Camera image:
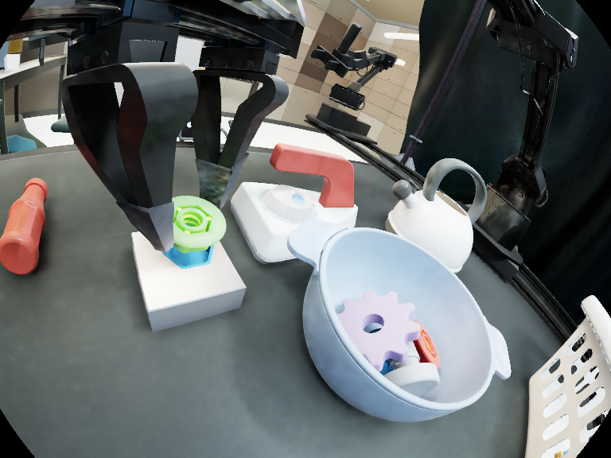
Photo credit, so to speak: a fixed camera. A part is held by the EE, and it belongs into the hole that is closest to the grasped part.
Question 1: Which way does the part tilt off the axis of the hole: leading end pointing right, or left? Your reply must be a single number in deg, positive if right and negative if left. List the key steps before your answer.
Leading end at (188, 234)
10 mm back along its center line: (191, 221)
If it were straight, that would be at (190, 219)
The difference has a component of 1.5 px right
At about 1.91 px/mm, that's 1.5 / 1.91 = 0.8 mm
Its top leans asin(0.8 / 10) = 5° that way, so its leading end points left
Final answer: -5
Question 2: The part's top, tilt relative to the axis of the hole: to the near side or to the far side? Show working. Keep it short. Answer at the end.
If it were straight, the part would be seen about 49° from end-on
It's seen about 44° from end-on
Its top leans 49 - 44 = 5° to the near side, so its leading end points to the far side
Final answer: near side
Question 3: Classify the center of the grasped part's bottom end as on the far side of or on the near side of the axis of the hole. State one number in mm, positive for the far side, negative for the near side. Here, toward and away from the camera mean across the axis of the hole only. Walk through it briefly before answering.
Leading end at (188, 234), hole at (188, 248)
Gap along the axis ≈ 12.8 mm
Pushed straight in, it lands at (187, 251)
Its miss has a component of 3.0 px to the near side
Scale that way ≈ 1.23 px/mm
Offset = 3.0 / 1.23 = 2.4 mm
Final answer: -2.4
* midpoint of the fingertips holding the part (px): (188, 228)
